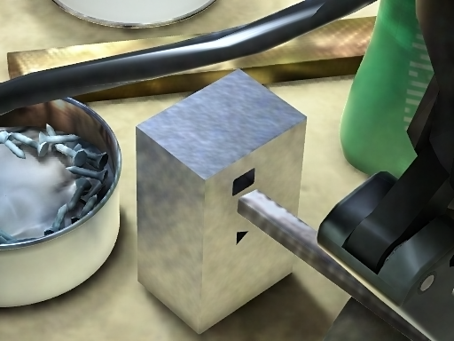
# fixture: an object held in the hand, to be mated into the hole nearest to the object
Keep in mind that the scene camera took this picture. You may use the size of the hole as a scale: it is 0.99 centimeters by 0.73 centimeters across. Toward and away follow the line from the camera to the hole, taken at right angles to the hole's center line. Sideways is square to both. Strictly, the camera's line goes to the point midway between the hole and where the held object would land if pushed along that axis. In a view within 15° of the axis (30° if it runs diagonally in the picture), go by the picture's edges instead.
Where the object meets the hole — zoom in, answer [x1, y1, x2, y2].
[160, 120, 300, 260]
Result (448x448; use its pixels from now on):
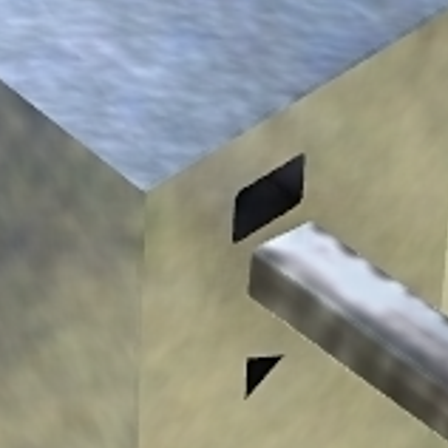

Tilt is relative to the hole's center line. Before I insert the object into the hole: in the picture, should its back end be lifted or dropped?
Dropped

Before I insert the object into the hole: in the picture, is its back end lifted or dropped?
Lifted

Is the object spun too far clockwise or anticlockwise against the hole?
clockwise

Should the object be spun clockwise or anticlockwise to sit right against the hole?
anticlockwise

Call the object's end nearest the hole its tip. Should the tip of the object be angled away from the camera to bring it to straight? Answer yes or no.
no

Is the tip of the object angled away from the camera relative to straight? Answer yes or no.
yes

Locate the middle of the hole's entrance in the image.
(268, 198)

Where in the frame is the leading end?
(277, 256)

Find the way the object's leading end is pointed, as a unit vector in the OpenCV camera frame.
[-0.67, -0.48, 0.56]

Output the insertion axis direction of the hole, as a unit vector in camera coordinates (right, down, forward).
[-0.68, -0.52, 0.52]

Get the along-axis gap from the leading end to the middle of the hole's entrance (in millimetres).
5.2 mm

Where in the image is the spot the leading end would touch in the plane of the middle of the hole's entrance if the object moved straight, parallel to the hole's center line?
(242, 229)
